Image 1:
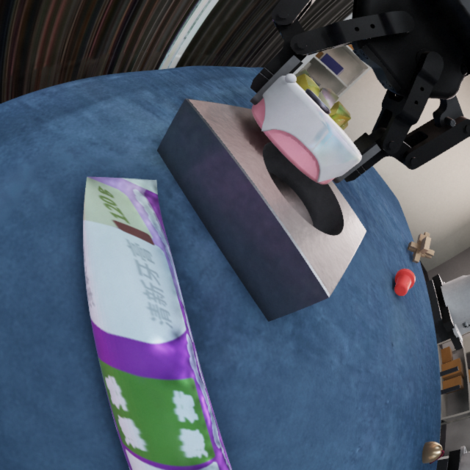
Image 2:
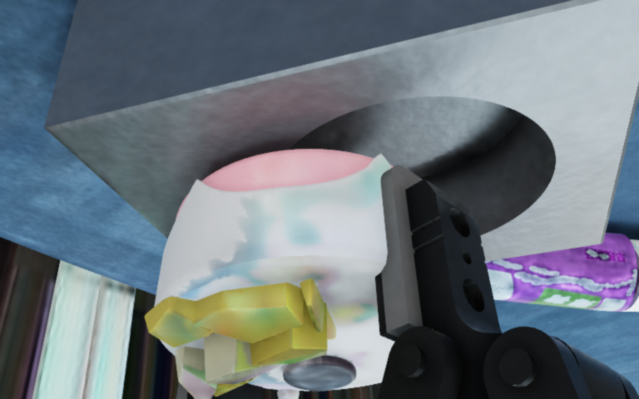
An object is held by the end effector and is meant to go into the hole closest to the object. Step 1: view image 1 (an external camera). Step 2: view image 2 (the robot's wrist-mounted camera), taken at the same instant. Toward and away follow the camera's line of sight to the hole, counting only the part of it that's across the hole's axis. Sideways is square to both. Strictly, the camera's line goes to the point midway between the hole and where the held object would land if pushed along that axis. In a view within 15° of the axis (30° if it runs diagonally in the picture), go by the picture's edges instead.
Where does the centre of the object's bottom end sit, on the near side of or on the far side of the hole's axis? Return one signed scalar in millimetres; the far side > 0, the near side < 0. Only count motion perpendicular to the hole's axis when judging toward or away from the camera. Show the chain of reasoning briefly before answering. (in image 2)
Image 2: leading end at (309, 232), hole at (410, 189)
Image 1: leading end at (290, 143), hole at (307, 184)
Let g be the gap along the axis, d the offset away from image 2's camera, and s the offset to the right in image 2
s ≈ -26.8 mm
In image 2 it looks 7.3 mm out along the axis: 0.85 g + 0.53 d + 0.05 s = 7.3
In image 1 it looks 9.2 mm out along the axis: 0.93 g - 0.34 d - 0.12 s = 9.2
Solving: g = 7.8 mm, d = 3.8 mm
Answer: 3.8
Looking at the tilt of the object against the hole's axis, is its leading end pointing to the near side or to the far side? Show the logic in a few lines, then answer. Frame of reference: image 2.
Leading end at (309, 232)
30 mm back along its center line: (310, 341)
If it were straight, that would be at (313, 345)
The difference has a component of 4.0 px to the near side
At about 1.45 px/mm, that's 4.0 / 1.45 = 2.8 mm
Its back end leans asin(2.8 / 30) = 5° that way, so its leading end points to the far side
Answer: Far side
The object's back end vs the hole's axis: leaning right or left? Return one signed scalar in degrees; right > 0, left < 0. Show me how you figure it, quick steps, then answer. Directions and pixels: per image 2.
Leading end at (309, 232)
30 mm back along its center line: (310, 341)
If it were straight, that would be at (313, 345)
The difference has a component of 1.7 px left
At about 4.32 px/mm, that's 1.7 / 4.32 = 0.4 mm
Its back end leans asin(0.4 / 30) = 1° that way, so its leading end points right
Answer: -1
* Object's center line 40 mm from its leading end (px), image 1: (337, 101)
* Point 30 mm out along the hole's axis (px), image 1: (343, 154)
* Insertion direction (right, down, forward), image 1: [-0.56, 0.49, 0.67]
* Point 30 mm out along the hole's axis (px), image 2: (425, 299)
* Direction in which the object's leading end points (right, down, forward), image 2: [-0.01, -0.80, 0.60]
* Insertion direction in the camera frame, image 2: [-0.04, -0.85, 0.53]
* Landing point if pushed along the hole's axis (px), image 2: (308, 206)
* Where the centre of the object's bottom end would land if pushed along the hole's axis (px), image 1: (282, 151)
